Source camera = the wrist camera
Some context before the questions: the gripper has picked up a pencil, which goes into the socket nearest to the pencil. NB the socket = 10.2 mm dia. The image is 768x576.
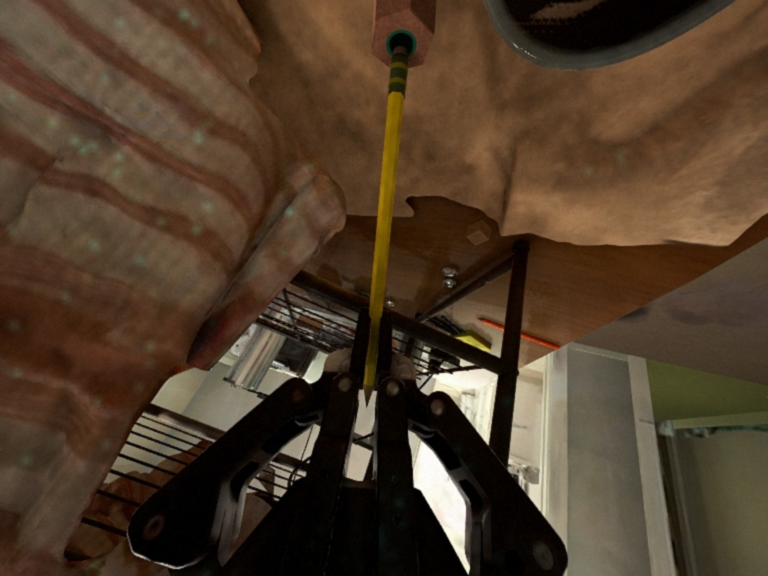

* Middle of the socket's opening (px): (401, 45)
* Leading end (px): (400, 49)
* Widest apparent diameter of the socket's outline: 24 px
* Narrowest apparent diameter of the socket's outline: 23 px
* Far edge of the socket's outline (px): (400, 56)
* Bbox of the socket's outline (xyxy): [389, 32, 413, 56]
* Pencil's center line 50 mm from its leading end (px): (388, 174)
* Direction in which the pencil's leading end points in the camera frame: [0.10, -0.97, -0.21]
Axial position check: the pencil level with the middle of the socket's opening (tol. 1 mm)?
Yes
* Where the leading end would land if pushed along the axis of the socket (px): (400, 48)
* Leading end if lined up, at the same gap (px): (401, 46)
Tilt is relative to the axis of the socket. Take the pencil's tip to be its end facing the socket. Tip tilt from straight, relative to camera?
9° toward the camera.
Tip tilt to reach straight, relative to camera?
9° away from the camera.
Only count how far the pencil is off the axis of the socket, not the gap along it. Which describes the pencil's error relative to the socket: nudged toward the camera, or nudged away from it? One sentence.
It's nudged away from the camera.
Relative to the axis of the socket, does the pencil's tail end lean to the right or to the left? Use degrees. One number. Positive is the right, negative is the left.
-3
